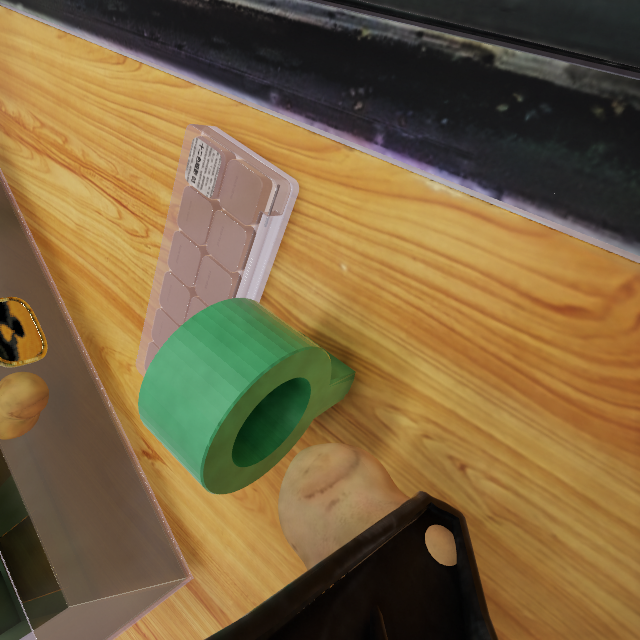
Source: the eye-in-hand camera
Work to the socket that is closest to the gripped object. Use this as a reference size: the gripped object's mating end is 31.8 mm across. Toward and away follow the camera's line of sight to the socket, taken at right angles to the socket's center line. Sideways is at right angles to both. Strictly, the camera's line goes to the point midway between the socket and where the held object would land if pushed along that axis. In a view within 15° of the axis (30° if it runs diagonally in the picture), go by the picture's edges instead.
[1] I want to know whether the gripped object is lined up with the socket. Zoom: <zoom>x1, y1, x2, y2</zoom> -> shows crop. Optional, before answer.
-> <zoom>130, 300, 430, 600</zoom>
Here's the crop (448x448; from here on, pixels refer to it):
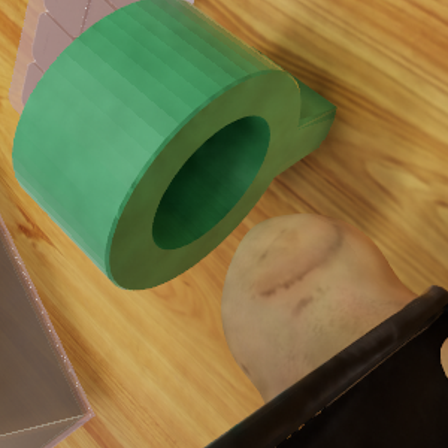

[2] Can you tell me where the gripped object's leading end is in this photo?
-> [256, 230]

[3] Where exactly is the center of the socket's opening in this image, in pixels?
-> [214, 183]

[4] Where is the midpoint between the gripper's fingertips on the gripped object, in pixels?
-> [351, 325]

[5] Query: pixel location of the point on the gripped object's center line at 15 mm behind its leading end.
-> [299, 290]

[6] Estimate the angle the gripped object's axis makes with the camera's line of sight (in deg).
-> 62

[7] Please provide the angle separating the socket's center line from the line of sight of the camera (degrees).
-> 66

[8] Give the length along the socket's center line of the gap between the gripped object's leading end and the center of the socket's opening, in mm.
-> 13.0

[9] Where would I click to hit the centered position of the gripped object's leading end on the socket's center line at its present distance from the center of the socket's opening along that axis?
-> [261, 223]

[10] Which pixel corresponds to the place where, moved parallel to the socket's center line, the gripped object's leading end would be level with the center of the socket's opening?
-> [210, 189]

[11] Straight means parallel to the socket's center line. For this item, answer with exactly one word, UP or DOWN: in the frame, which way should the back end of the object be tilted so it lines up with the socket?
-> UP

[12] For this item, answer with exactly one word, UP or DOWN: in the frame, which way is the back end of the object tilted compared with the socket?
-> DOWN

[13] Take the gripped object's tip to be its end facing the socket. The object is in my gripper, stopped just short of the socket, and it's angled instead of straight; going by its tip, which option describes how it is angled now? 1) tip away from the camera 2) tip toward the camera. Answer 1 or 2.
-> 1
